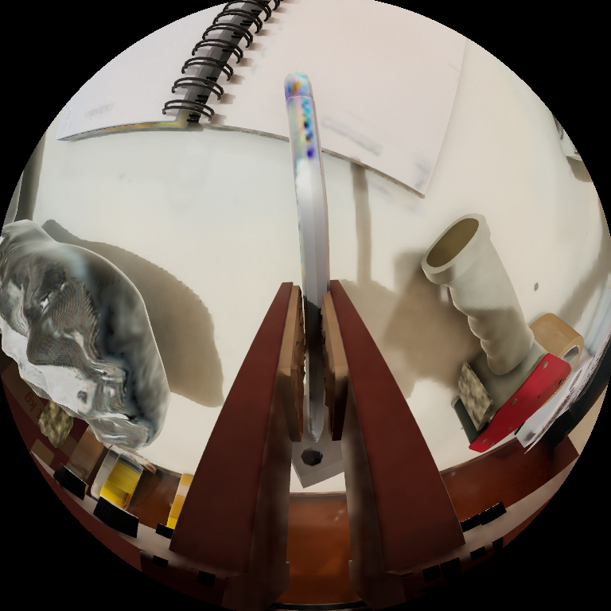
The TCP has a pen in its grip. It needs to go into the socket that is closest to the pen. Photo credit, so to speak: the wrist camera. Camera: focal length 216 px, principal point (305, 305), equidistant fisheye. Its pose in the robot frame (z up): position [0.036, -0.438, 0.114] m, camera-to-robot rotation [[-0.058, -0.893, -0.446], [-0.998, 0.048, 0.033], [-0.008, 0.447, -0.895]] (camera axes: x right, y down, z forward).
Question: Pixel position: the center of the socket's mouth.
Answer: (312, 456)
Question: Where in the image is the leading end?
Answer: (316, 441)
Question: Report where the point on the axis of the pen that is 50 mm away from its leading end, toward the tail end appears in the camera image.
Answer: (313, 382)
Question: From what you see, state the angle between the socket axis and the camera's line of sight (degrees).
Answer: 23°
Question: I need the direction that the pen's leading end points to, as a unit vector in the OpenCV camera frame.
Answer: [0.05, 0.90, 0.44]
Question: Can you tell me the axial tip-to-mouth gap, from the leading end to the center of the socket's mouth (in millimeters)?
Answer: 1 mm
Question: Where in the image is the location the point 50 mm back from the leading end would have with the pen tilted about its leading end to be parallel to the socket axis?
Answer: (313, 382)
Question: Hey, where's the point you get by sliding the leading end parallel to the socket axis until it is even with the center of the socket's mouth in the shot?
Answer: (316, 442)
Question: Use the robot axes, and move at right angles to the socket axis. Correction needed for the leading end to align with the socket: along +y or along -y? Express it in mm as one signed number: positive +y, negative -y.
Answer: 2
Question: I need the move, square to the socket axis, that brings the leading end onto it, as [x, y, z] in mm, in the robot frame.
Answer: [0.0, 2.5, 8.7]
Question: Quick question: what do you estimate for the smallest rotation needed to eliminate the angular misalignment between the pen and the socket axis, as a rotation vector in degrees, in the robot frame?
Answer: [0, 0, 0]
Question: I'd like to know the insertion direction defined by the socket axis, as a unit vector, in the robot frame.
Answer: [-1.00, 0.00, 0.00]
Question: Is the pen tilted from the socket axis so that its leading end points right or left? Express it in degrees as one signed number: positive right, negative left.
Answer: 0
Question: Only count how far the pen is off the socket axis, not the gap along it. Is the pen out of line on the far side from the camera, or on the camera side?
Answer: On the far side from the camera, 9 mm.
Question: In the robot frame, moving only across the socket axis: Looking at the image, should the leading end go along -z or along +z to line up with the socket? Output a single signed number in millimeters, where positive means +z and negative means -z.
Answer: 9
